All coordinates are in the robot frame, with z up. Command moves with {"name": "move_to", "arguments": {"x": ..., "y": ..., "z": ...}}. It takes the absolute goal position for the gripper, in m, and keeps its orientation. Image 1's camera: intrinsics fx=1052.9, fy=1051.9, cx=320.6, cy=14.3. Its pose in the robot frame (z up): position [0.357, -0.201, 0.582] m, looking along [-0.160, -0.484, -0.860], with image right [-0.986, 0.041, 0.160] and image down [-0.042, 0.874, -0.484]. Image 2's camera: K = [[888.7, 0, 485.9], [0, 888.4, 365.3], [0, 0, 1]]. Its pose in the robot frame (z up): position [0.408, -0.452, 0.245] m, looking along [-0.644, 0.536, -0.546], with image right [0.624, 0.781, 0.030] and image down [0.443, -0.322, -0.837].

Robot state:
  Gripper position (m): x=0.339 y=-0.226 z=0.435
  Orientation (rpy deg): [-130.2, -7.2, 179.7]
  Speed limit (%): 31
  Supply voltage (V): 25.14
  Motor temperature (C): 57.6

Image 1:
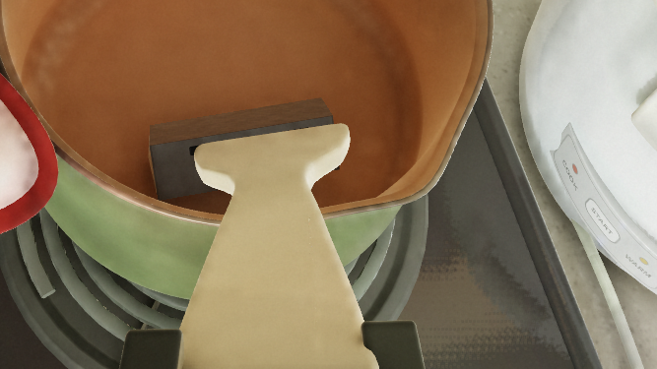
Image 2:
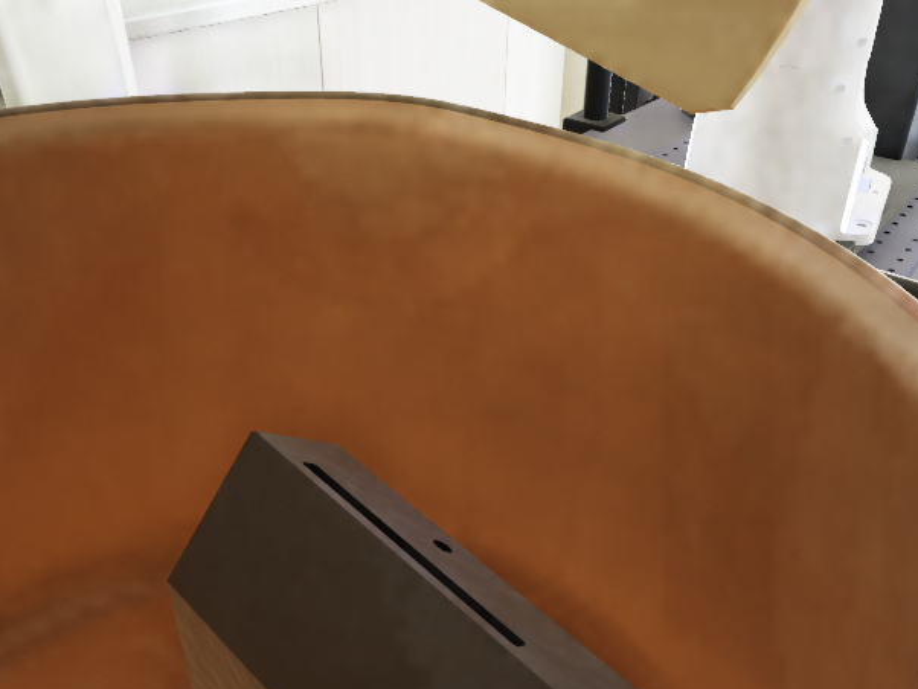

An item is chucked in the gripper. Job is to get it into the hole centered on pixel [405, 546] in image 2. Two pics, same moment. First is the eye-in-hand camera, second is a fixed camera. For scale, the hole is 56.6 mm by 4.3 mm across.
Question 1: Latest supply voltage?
25.14 V
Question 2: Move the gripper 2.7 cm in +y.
{"name": "move_to", "arguments": {"x": 0.339, "y": -0.199, "z": 0.435}}
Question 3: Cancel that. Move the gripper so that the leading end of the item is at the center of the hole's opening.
{"name": "move_to", "arguments": {"x": 0.339, "y": -0.258, "z": 0.352}}
